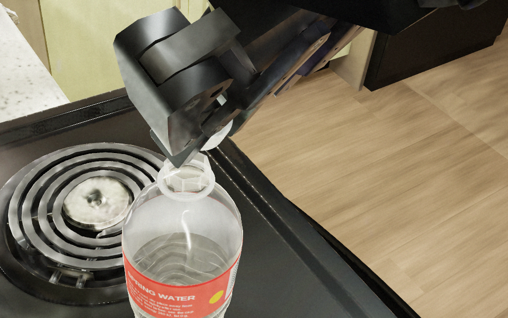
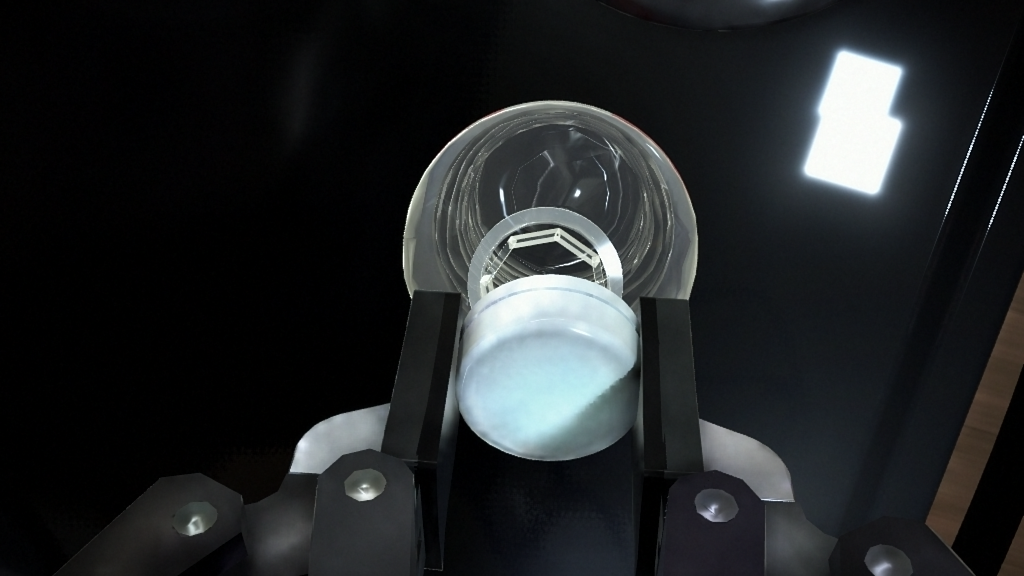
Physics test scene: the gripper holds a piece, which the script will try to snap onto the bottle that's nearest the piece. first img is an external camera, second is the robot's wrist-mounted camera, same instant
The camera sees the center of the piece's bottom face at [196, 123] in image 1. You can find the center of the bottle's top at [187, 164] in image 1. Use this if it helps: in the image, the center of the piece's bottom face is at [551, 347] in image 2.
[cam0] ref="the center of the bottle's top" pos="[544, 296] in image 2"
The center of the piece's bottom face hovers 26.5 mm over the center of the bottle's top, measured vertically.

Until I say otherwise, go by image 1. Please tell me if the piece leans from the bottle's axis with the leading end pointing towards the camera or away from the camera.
Away
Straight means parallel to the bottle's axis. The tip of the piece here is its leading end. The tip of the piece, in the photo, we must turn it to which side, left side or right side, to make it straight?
right
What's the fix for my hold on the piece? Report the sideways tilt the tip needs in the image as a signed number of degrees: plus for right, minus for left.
18°
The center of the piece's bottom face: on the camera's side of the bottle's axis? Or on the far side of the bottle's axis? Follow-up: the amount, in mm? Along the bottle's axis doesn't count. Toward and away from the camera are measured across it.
0.3 mm to the camera's side
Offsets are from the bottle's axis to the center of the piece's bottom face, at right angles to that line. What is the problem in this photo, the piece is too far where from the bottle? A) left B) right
B
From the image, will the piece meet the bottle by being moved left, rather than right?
Yes
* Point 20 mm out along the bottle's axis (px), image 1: [188, 133]
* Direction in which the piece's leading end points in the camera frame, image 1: [-0.42, 0.44, 0.80]
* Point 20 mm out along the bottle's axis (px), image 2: [538, 319]
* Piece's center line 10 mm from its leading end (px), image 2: [547, 390]
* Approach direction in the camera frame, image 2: [0.07, -0.17, 0.98]
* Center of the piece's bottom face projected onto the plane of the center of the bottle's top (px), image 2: [556, 312]
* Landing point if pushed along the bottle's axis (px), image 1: [195, 165]
